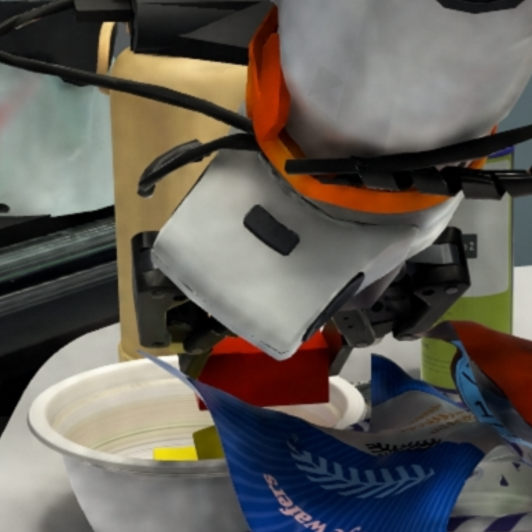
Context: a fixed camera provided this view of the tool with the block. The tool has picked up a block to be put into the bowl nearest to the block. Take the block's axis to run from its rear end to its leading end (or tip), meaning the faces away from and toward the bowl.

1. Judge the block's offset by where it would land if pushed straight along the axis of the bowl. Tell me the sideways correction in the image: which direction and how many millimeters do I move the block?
Left, 29.5 mm

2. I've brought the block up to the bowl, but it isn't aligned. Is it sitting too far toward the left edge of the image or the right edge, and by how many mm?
The right edge, 29.5 mm

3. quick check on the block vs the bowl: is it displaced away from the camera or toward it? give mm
toward the camera, 19.3 mm
